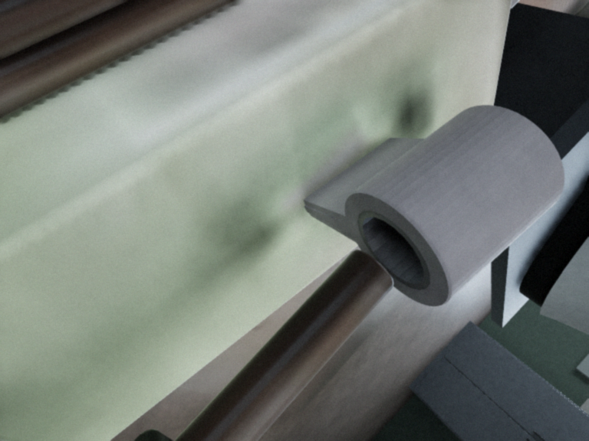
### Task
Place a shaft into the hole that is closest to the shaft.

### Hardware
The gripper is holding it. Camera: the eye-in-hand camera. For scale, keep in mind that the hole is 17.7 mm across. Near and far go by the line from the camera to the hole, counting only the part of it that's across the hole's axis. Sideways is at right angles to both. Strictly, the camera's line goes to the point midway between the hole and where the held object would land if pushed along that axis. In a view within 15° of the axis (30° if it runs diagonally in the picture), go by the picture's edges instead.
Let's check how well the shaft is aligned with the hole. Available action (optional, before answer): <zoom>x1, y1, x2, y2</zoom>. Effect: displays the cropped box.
<zoom>160, 140, 440, 420</zoom>
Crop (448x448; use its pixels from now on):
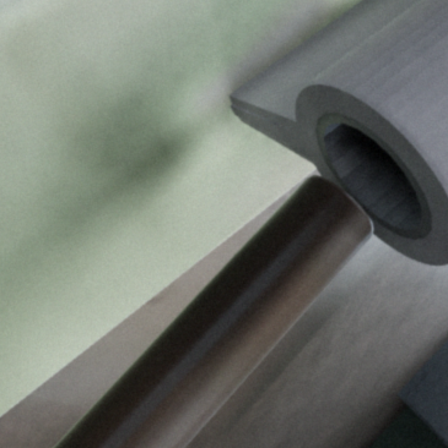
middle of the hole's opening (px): (369,176)
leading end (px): (343,202)
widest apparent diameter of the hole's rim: 134 px
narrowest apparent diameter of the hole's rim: 53 px
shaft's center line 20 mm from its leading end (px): (248,306)
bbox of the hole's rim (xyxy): [324, 123, 421, 229]
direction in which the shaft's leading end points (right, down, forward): [0.69, -0.69, 0.22]
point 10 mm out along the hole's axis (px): (315,221)
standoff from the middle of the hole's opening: 3 mm
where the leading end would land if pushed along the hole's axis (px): (358,189)
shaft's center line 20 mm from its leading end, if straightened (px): (235,290)
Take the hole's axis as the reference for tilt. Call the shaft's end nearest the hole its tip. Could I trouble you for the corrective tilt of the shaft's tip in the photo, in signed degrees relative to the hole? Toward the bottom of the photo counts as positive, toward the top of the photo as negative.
+8°
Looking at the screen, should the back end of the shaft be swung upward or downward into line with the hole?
upward
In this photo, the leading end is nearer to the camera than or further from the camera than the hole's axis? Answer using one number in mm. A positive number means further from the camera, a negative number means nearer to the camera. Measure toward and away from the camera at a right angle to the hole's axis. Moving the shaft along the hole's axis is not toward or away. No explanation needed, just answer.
6
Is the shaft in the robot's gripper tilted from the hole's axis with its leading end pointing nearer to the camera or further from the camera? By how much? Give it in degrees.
5° nearer
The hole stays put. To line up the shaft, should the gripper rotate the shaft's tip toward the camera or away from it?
Rotate the tip 5° away from the camera.
